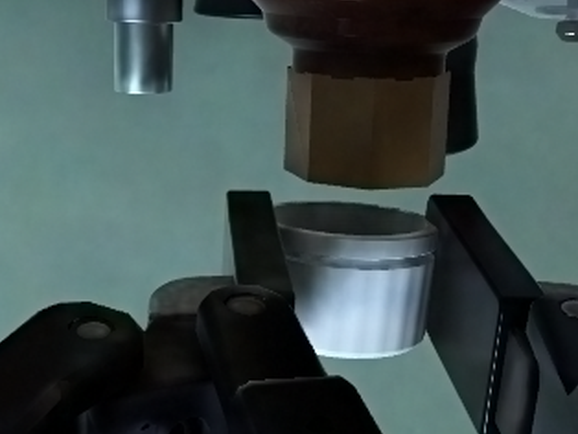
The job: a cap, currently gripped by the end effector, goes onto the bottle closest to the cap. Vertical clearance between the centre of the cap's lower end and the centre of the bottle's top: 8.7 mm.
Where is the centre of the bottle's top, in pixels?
[363, 171]
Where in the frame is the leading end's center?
[345, 217]
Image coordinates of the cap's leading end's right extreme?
[440, 224]
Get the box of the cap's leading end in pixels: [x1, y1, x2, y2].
[253, 200, 440, 238]
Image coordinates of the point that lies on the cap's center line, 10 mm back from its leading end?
[342, 277]
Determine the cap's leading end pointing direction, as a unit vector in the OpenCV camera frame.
[0.04, -0.99, -0.13]
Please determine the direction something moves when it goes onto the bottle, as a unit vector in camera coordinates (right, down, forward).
[0.01, -0.98, -0.18]
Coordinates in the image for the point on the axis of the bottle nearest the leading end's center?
[360, 225]
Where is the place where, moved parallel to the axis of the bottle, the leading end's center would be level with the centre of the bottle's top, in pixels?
[347, 165]
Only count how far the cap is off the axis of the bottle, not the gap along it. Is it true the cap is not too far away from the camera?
No
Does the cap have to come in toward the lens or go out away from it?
in
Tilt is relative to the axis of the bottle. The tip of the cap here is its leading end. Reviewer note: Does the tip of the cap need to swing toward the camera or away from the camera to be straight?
The tip needs to swing 3° toward the camera.
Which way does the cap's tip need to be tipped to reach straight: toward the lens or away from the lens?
Toward the lens, by 3°.
